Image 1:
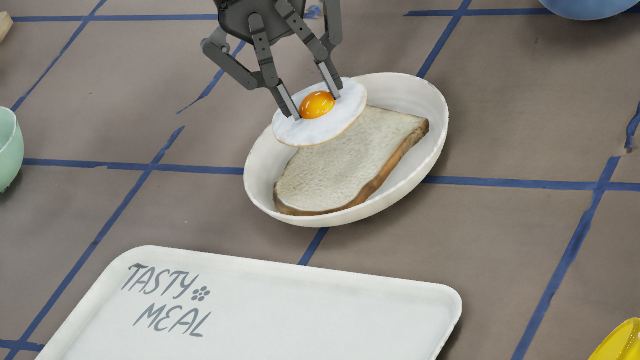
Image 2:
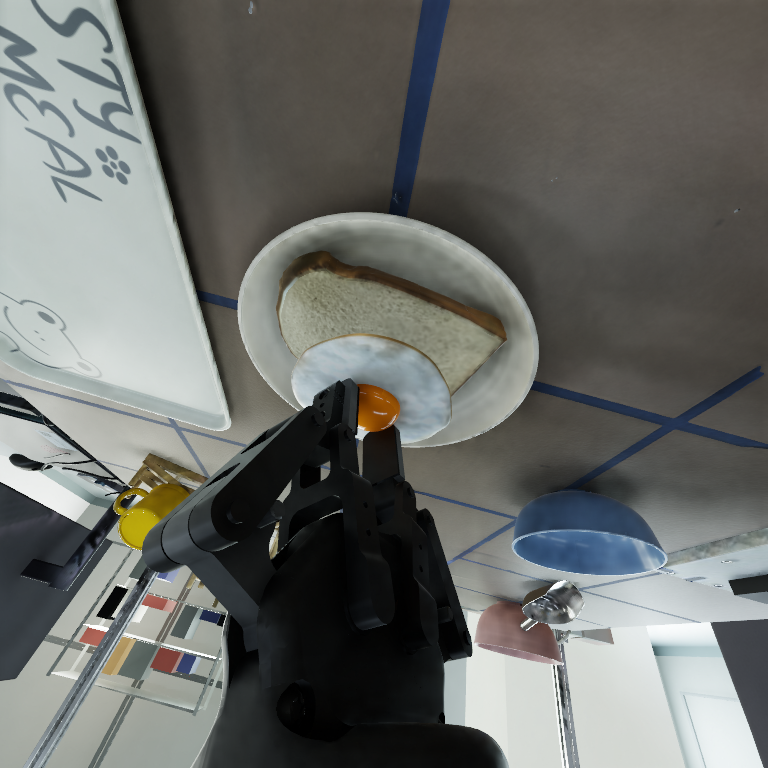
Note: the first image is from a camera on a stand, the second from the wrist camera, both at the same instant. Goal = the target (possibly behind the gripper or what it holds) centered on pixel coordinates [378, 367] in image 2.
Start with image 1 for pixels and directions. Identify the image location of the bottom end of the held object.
(321, 114)
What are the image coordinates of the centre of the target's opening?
(343, 143)
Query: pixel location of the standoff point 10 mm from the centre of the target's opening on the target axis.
(340, 135)
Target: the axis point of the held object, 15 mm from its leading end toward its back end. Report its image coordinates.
(315, 101)
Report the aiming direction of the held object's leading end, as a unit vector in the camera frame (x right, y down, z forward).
[0.37, 0.74, 0.56]
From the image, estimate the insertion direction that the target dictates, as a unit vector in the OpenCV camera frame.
[0.36, 0.73, 0.58]
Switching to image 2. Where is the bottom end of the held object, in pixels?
(372, 395)
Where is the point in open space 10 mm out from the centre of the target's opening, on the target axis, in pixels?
(375, 378)
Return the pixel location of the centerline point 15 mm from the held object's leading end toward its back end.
(366, 415)
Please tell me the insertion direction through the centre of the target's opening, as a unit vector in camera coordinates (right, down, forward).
[0.20, -0.73, 0.65]
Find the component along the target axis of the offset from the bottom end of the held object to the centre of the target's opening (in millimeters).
33.4 mm
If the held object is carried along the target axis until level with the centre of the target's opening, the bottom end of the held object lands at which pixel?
(383, 357)
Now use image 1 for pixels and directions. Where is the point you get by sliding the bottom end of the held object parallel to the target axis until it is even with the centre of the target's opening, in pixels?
(334, 142)
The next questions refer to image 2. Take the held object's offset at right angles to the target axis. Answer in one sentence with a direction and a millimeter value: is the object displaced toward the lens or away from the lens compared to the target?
It is displaced 10.8 mm toward the lens.
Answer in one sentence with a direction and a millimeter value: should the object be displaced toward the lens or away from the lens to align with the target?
It should be displaced 10.8 mm away from the lens.
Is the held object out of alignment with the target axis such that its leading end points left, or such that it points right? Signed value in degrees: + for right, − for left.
0
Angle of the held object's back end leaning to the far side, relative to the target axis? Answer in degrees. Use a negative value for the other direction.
-1
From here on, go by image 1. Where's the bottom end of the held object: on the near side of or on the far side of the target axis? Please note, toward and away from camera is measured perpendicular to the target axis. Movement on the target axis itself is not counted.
Far side
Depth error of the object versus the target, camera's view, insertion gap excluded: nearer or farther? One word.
farther
